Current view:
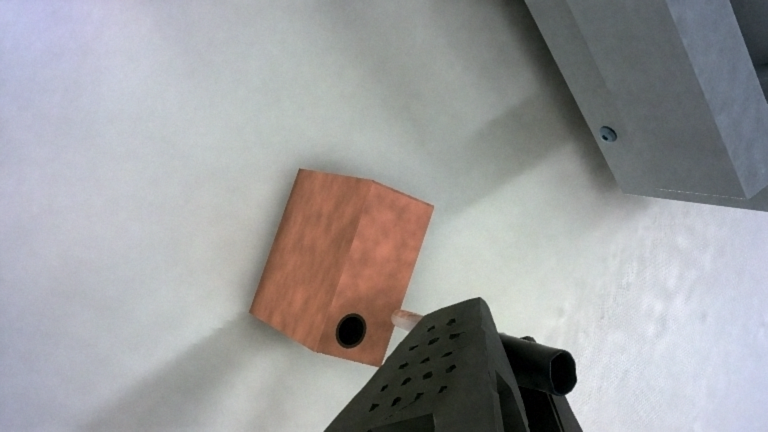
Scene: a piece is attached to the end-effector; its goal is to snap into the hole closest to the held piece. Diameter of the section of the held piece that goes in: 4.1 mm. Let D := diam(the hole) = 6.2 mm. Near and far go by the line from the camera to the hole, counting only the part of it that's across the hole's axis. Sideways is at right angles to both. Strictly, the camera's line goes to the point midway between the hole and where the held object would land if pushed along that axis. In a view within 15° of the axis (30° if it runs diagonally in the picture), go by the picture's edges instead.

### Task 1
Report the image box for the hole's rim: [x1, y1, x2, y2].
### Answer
[338, 316, 363, 345]
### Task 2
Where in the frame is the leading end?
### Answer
(396, 317)
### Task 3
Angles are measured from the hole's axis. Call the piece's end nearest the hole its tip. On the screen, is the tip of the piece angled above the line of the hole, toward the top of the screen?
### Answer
No
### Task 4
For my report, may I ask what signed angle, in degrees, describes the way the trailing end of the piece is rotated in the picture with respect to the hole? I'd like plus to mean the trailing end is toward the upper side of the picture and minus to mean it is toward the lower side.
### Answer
+4.5°
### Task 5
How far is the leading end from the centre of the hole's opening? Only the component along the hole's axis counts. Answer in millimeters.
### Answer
10 mm
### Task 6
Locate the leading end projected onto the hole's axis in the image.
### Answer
(375, 343)
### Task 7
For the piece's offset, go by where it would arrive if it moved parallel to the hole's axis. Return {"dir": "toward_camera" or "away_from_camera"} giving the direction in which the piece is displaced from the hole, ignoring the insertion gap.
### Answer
{"dir": "away_from_camera"}
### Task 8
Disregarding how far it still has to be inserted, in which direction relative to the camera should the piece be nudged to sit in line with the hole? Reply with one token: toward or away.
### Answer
toward
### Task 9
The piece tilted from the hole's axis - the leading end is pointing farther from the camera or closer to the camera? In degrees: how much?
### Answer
closer, 1.3°
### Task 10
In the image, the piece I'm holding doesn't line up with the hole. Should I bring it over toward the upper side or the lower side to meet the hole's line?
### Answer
lower
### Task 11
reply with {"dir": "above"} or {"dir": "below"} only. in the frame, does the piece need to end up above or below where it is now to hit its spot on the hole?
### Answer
{"dir": "below"}
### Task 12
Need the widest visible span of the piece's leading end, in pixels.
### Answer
18 px
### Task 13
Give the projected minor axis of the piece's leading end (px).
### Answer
14 px
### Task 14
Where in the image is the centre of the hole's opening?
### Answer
(351, 330)
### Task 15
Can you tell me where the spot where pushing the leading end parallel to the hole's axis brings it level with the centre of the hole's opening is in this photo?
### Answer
(370, 306)
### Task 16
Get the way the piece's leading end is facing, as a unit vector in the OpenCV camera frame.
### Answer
[-0.58, -0.06, 0.81]
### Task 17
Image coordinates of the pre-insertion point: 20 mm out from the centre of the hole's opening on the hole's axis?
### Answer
(403, 357)
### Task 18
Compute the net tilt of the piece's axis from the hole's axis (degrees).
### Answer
4.7°
